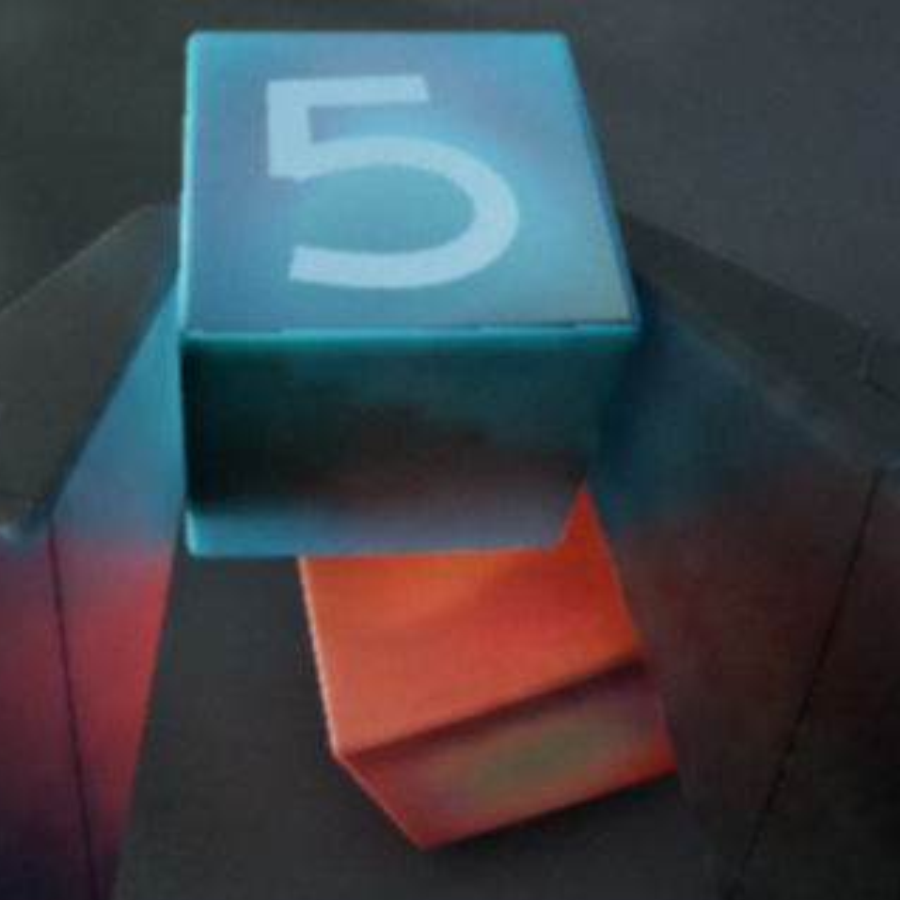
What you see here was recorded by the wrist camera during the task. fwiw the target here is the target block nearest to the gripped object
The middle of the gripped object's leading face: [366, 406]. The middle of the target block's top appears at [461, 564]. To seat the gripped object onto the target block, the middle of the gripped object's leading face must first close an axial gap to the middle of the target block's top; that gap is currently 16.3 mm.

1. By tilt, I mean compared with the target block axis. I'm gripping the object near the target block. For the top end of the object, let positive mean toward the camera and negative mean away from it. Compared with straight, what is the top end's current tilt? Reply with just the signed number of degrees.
10

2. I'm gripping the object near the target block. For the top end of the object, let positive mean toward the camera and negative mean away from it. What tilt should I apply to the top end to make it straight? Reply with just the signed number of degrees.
-10

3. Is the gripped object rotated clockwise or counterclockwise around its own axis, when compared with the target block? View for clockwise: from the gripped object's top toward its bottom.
clockwise

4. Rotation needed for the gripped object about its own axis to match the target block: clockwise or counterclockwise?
counterclockwise

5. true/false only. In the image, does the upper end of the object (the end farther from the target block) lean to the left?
false

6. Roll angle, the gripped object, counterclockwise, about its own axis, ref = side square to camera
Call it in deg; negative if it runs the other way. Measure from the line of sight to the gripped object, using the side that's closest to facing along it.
10

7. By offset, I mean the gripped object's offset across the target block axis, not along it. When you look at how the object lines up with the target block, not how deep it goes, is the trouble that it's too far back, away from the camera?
Yes

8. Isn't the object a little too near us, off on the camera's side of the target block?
No
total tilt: 21°
